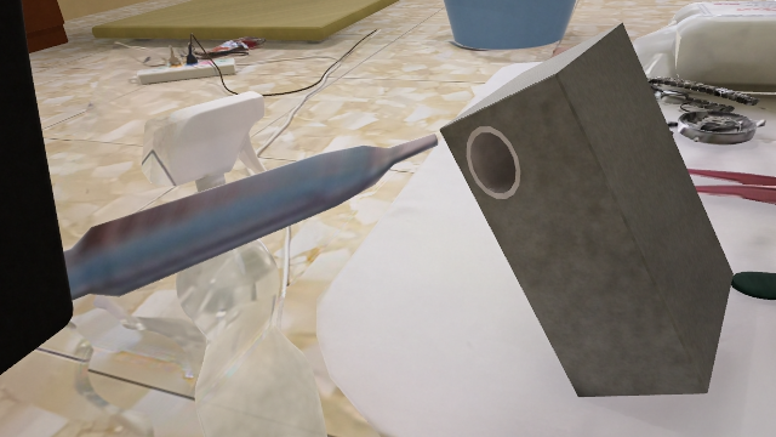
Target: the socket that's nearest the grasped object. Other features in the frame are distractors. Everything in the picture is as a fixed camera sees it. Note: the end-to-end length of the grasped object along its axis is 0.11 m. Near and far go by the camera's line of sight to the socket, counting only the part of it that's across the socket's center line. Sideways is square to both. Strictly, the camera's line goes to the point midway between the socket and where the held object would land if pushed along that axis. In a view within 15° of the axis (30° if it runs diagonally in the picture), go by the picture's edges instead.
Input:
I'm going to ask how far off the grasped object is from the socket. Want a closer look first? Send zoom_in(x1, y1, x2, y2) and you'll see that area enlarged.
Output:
zoom_in(290, 0, 590, 300)
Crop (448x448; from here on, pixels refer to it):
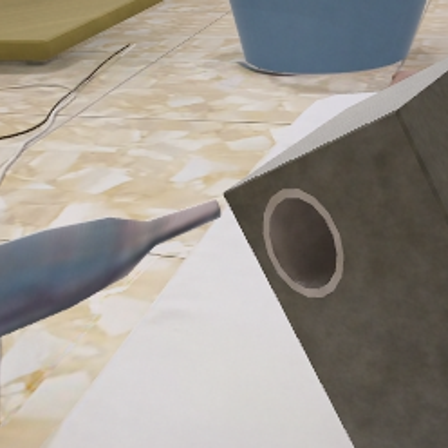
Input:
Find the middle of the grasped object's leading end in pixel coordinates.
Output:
(217, 208)
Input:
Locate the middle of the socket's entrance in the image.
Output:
(302, 244)
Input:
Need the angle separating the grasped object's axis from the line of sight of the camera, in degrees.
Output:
41
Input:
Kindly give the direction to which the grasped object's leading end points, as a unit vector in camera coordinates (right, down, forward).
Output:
[0.68, -0.32, 0.66]
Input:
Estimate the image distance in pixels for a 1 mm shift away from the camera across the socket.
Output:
5.5
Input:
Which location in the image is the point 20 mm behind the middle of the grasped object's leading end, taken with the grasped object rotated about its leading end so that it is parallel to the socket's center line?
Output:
(142, 261)
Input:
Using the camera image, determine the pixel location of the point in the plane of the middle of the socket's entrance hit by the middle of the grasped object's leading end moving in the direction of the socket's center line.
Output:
(253, 183)
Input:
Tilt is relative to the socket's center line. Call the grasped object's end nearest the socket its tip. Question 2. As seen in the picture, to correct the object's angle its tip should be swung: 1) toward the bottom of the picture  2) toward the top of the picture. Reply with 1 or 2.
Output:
2
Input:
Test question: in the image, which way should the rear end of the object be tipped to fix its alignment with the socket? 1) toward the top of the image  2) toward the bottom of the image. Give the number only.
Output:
2
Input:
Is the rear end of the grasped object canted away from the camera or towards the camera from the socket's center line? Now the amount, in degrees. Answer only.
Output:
3° away
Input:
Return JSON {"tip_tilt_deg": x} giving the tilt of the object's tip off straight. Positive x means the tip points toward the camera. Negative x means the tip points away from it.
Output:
{"tip_tilt_deg": 3}
